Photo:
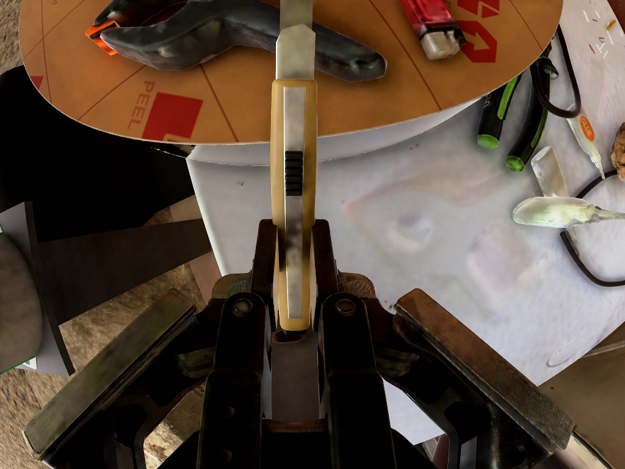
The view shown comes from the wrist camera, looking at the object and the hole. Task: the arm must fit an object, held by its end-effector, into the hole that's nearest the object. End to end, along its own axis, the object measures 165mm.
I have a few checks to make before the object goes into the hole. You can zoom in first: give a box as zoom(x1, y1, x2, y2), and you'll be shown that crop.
zoom(210, 230, 370, 390)
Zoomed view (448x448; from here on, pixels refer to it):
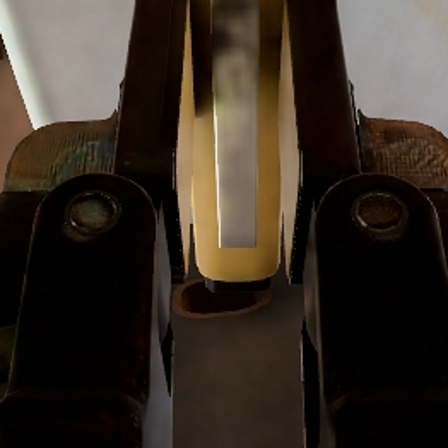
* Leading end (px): (238, 280)
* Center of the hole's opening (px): (221, 295)
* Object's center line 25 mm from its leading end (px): (237, 189)
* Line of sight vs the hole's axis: 48.8 degrees
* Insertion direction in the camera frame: [0.14, 0.91, 0.39]
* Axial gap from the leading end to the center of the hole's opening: 3.8 mm
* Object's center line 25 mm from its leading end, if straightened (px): (213, 169)
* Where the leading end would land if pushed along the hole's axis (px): (241, 295)

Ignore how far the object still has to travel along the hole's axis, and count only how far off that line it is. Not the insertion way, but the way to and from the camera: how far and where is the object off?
1.3 mm too close to the camera

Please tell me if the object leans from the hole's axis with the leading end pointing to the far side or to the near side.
Far side

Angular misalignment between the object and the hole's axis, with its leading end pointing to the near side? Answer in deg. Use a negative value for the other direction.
-14.0
